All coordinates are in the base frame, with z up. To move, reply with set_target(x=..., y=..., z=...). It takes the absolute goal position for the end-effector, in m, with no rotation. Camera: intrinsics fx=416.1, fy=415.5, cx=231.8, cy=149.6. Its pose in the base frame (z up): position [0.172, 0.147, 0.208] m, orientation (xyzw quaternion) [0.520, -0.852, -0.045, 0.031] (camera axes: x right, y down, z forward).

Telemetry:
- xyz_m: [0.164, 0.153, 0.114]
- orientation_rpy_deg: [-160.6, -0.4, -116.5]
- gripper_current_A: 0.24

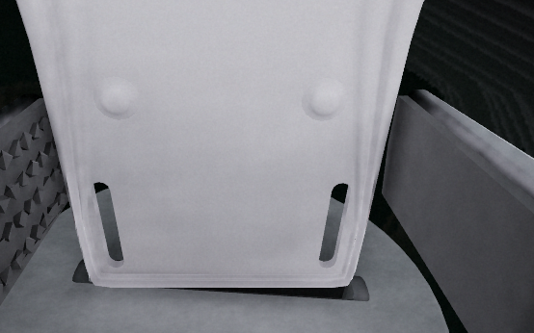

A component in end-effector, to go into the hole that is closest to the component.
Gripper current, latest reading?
0.24 A
